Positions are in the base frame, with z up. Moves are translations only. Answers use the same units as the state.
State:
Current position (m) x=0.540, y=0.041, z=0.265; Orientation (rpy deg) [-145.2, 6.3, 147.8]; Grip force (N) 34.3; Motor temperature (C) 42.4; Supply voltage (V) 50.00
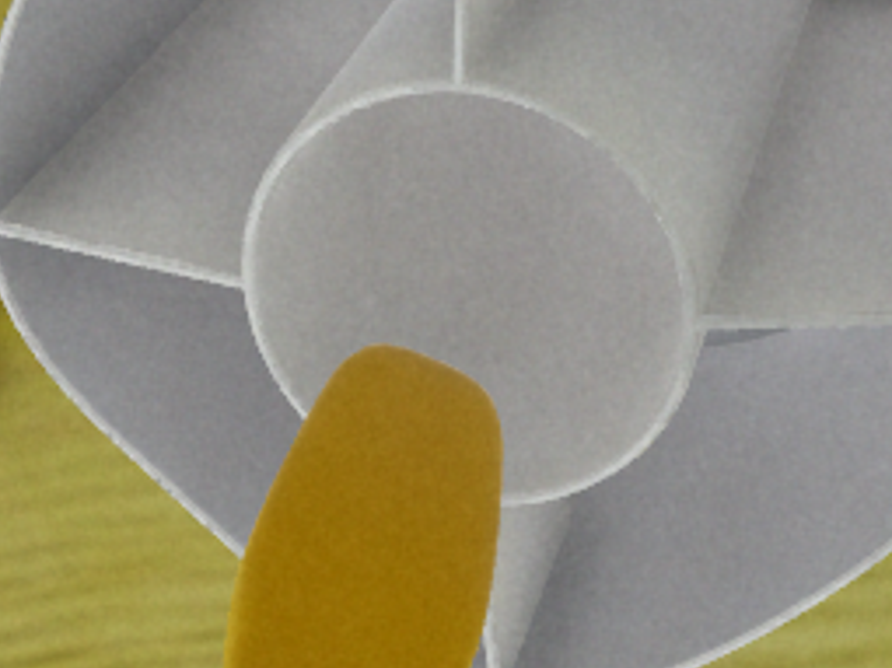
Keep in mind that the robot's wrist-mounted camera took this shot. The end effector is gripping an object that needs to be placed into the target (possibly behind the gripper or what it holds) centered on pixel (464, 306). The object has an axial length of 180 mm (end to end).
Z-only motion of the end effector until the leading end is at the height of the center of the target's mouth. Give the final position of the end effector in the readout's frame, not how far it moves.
x=0.540, y=0.041, z=0.249
